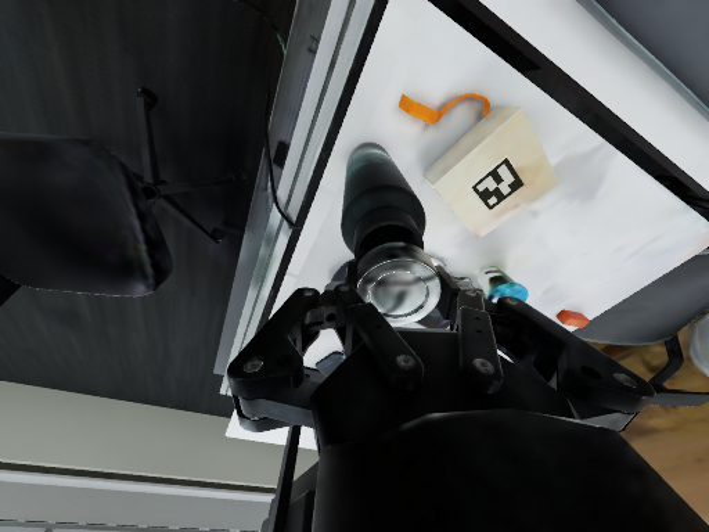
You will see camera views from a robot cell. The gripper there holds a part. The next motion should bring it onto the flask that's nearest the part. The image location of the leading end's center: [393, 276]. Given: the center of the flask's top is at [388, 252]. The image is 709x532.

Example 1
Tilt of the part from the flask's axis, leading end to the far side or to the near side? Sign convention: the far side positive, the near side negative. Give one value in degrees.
3
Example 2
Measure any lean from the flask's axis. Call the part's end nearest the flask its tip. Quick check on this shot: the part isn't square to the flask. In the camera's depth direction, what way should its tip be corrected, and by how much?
Toward the camera, 3°
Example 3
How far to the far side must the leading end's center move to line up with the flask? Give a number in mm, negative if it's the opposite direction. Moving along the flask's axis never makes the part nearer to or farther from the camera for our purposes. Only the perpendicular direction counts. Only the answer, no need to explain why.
-17.9
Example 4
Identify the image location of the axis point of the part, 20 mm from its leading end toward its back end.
[398, 294]
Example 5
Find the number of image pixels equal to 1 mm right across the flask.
1.5
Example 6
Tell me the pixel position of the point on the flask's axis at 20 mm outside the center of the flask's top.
[393, 269]
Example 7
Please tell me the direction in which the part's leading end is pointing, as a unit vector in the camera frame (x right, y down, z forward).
[0.01, -0.54, 0.84]
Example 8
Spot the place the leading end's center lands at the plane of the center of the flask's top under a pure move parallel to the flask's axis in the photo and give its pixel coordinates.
[392, 272]
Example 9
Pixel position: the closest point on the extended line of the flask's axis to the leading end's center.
[389, 256]
